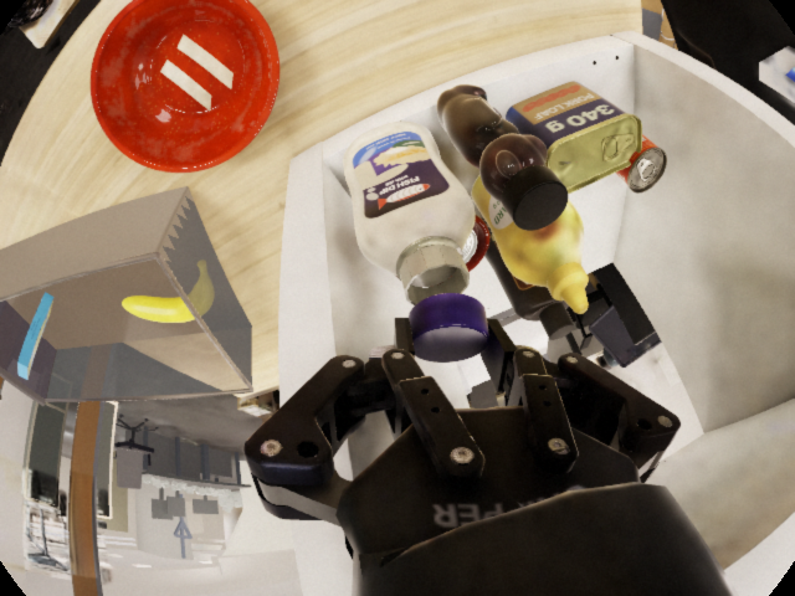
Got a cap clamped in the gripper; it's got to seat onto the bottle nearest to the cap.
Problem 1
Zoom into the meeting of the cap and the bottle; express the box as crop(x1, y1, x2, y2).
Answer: crop(350, 220, 490, 360)
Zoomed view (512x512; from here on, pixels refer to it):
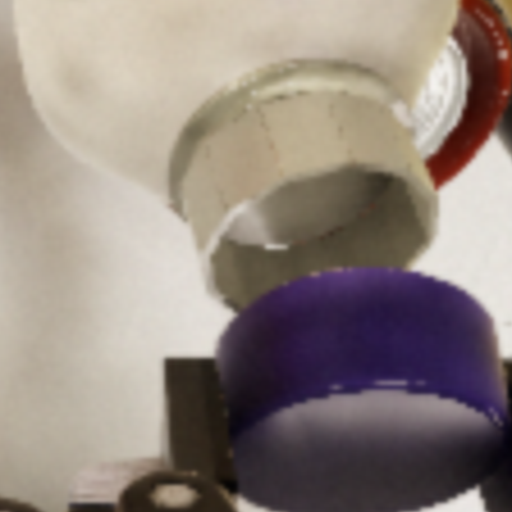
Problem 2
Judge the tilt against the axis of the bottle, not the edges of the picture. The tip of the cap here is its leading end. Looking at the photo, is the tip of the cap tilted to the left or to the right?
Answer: To the right.
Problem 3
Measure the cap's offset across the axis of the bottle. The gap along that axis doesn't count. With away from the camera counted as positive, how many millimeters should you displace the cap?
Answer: -4.4 mm
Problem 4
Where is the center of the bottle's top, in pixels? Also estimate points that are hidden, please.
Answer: [322, 247]
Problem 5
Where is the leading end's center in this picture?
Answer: [353, 351]
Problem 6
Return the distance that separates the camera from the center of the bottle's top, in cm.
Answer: 17.5 cm
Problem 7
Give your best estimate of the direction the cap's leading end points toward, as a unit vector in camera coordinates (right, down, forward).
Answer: [0.00, -0.82, 0.57]
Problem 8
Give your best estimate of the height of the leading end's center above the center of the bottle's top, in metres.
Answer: 0.0156 m
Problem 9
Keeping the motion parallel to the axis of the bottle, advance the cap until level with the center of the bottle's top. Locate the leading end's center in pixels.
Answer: [323, 265]
